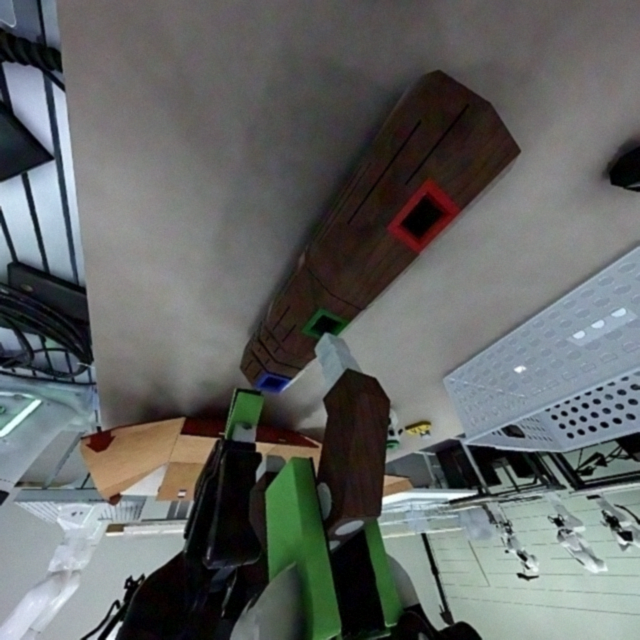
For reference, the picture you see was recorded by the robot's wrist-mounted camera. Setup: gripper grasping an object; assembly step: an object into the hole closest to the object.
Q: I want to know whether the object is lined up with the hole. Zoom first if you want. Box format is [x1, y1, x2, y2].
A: [280, 280, 420, 420]
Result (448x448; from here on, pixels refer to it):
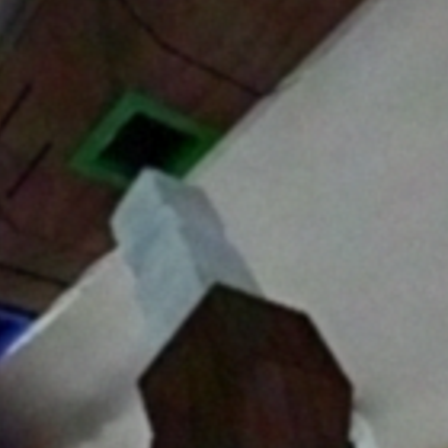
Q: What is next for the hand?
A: Swing the object's tail end 11° to the left and 12° away from the viewer, pivoting on its leading end. Then guide it straight in.
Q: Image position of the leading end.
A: (151, 194)
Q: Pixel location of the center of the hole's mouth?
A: (145, 151)
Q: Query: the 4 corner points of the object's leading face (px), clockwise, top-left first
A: (143, 161), (191, 181), (159, 225), (112, 207)
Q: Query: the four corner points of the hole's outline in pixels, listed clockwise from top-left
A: (134, 111), (199, 140), (154, 186), (91, 161)
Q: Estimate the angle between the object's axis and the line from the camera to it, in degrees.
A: 39°
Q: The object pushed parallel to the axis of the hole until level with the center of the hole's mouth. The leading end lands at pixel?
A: (146, 150)
